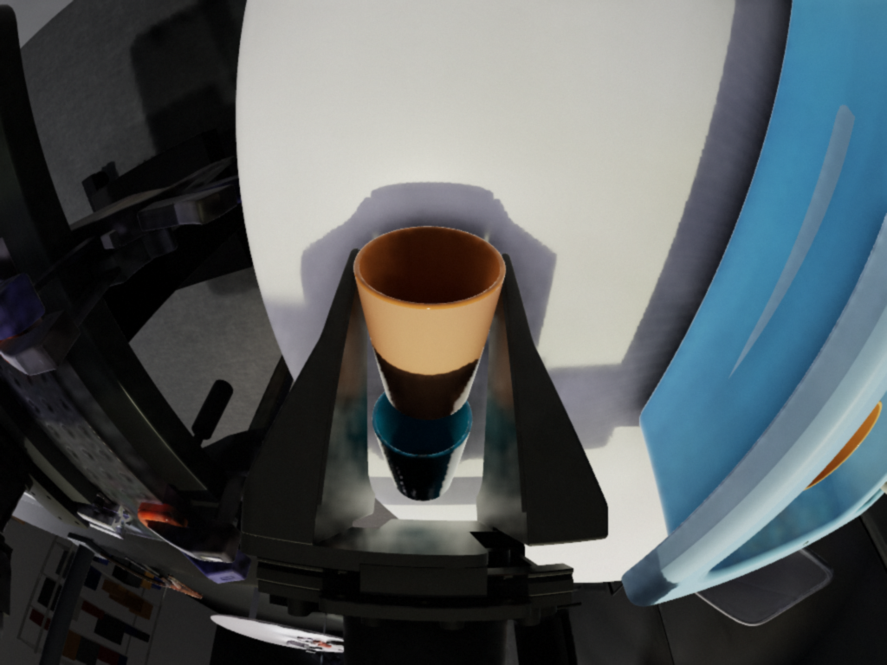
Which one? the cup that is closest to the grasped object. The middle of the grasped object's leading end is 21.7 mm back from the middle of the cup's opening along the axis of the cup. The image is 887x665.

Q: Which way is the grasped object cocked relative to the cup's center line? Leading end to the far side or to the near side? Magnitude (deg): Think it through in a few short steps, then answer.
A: Leading end at (427, 386)
50 mm back along its center line: (429, 267)
If it were straight, that would be at (429, 265)
The difference has a component of 2.2 px to the near side
At about 1.88 px/mm, that's 2.2 / 1.88 = 1.2 mm
Its back end leans asin(1.2 / 50) = 1° that way, so its leading end points to the far side
Final answer: far side, 1°
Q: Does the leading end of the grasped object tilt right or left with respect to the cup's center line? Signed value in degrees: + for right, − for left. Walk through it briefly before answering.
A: Leading end at (427, 386)
50 mm back along its center line: (429, 267)
If it were straight, that would be at (429, 265)
The difference has a component of 0.1 px right
At about 3.66 px/mm, that's 0.1 / 3.66 = 0.0 mm
Its back end leans asin(0.0 / 50) = 0° that way
Final answer: 0
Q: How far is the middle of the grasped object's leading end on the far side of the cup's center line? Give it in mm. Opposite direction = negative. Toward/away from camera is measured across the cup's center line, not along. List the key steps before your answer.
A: Leading end at (427, 386), cup at (422, 414)
Gap along the axis ≈ 21.7 mm
Pushed straight in, it lands at (426, 422)
Its miss has a component of 7.6 px to the near side
Scale that way ≈ 1.98 px/mm
Offset = 7.6 / 1.98 = 3.8 mm
Final answer: -3.8
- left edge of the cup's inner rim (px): (375, 414)
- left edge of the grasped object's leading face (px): (385, 386)
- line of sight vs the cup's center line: 37°
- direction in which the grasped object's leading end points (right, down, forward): [-0.04, 0.74, 0.67]
